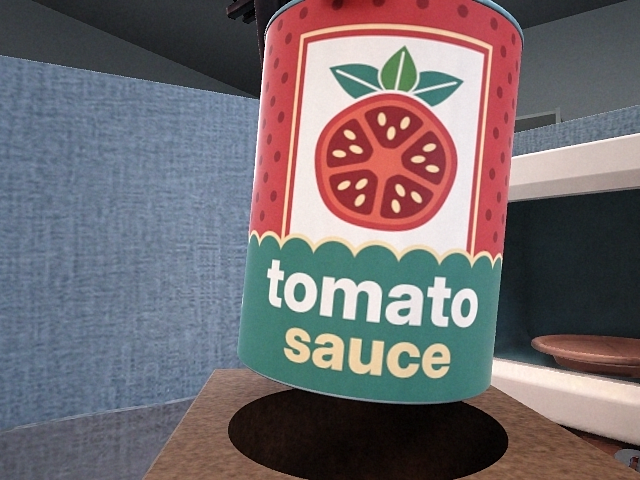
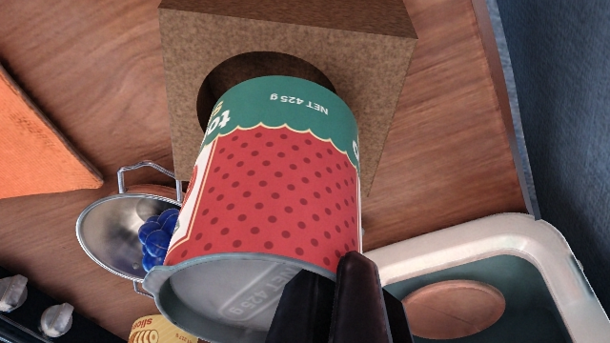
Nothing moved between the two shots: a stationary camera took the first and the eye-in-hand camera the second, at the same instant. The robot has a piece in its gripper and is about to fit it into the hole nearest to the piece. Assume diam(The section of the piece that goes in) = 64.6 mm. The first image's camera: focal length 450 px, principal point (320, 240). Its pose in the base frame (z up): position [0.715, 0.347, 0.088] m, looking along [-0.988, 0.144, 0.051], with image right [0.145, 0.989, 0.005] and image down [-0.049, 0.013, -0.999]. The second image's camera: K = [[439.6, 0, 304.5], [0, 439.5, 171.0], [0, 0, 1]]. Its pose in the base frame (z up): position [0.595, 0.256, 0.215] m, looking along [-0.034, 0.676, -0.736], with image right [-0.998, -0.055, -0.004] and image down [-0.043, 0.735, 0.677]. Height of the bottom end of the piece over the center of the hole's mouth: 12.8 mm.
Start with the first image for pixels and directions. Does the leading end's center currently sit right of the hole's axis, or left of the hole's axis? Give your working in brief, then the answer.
Leading end at (359, 360), hole at (363, 420)
Gap along the axis ≈ 12.8 mm
Pushed straight in, it lands at (359, 410)
Its miss has a component of 3.4 px left
Scale that way ≈ 3.98 px/mm
Offset = 3.4 / 3.98 = 0.9 mm
Answer: Left
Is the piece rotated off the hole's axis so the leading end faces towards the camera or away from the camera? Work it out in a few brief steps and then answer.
If it were straight, the piece would be seen about 78° from end-on
It's seen about 76° from end-on
Its tail end leans 78 - 76 = 2° towards the camera, so its leading end points away from the camera
Answer: Away
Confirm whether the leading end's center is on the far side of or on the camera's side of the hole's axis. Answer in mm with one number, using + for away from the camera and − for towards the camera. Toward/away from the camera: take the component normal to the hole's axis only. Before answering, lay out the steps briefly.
The first image: leading end at (359, 360), hole at (363, 420)
The second image: leading end at (284, 135), hole at (269, 116)
Let g be the gap along the axis, d the offset away from the first image's camera, and s the offset to the right in the first image
s ≈ -0.9 mm
In the first image it looks 14.5 mm out along the axis: 0.95 g + 0.32 d = 14.5
In the second image it looks 7.3 mm across the axis (right is positive): 0.99 d - 0.15 s = 7.3
Solving: g = 12.8 mm, d = 7.2 mm
Answer: 7.2
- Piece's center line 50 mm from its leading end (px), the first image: (377, 171)
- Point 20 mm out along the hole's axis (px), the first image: (363, 337)
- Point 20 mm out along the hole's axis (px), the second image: (266, 143)
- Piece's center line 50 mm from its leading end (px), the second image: (271, 229)
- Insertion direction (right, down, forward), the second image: [0.00, -0.68, 0.74]
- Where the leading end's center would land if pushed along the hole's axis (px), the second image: (285, 118)
